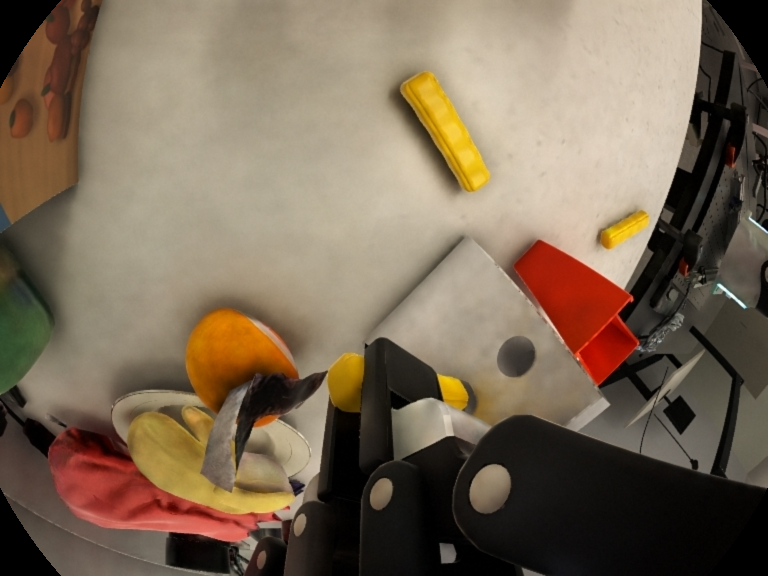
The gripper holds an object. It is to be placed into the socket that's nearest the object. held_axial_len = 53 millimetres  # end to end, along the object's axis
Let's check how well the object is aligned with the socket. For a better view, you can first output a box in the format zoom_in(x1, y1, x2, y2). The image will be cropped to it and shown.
zoom_in(420, 350, 520, 450)
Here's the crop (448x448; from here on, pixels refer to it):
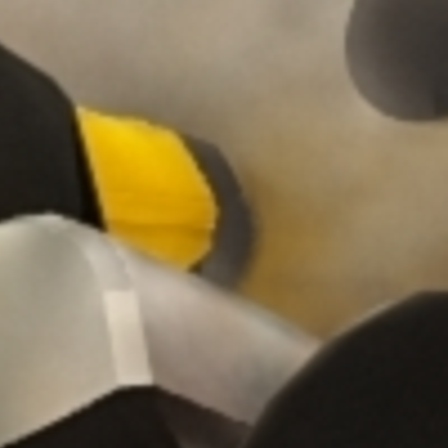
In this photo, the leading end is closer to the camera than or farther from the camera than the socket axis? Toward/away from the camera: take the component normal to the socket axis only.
Farther
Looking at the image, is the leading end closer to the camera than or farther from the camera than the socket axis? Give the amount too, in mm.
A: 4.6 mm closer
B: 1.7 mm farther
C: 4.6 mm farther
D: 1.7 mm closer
B
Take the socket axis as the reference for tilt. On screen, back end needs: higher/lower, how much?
Higher, 5°
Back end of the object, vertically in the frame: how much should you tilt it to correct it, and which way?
5°, up
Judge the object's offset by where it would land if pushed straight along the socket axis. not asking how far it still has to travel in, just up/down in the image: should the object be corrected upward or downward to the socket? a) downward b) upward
a
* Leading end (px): [151, 210]
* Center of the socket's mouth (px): [169, 232]
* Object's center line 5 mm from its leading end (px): [119, 206]
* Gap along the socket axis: 1.1 mm
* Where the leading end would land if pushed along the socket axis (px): [159, 212]
